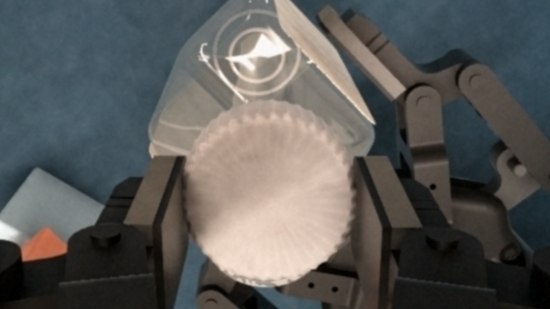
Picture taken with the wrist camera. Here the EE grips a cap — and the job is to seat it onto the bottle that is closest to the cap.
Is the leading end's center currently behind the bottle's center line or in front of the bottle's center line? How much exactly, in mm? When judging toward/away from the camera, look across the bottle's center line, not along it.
17.5 mm in front
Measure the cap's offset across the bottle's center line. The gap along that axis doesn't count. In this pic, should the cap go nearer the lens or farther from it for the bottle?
Farther
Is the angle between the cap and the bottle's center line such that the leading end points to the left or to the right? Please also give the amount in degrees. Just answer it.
1 deg right
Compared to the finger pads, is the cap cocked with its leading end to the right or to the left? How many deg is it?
0 deg
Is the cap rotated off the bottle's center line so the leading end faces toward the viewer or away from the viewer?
Away
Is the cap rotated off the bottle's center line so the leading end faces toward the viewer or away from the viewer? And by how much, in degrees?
6 deg away
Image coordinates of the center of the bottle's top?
(265, 232)
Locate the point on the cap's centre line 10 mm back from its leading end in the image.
(267, 194)
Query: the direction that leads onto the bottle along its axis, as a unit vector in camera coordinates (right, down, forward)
[0.04, -0.30, 0.95]
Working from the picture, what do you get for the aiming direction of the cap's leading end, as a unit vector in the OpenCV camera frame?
[0.06, -0.21, 0.98]
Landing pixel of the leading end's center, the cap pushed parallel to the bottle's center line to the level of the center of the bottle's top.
(266, 164)
